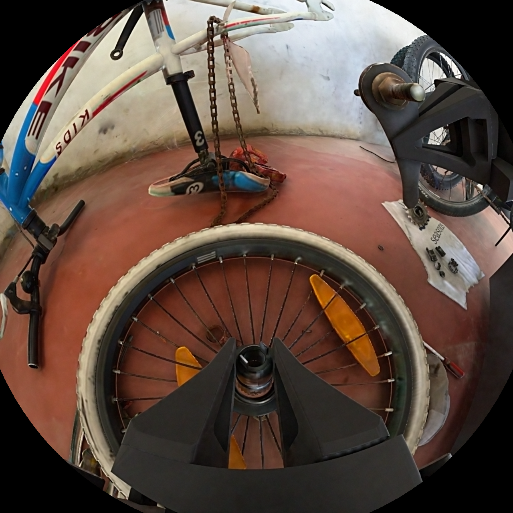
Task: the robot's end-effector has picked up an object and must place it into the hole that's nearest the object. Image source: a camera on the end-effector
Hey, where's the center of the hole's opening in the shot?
x=253, y=379
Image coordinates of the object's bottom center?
x=254, y=380
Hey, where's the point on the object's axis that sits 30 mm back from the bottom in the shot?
x=254, y=358
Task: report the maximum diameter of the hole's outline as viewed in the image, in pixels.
48 px
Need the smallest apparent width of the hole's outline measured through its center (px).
44 px
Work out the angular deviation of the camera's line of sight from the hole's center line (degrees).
3°
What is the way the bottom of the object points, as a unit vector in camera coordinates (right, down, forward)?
[0.00, 0.88, 0.48]
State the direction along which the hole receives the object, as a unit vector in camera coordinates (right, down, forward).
[-0.02, 0.64, 0.77]
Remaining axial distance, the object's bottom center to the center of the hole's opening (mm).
Hard to tell from nearly end-on: about 6 to 22 mm. A look from the side would help.
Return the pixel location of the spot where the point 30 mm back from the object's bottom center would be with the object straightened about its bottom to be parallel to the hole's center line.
x=255, y=378
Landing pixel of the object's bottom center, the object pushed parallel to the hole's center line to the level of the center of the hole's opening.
x=254, y=381
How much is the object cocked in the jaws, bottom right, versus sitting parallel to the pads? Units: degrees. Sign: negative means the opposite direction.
1
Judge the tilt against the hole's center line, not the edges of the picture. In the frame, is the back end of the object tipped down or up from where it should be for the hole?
up
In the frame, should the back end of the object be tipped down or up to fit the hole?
down
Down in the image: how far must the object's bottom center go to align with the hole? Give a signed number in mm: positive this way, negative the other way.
-2
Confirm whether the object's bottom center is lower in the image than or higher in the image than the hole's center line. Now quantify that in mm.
Lower, 2 mm
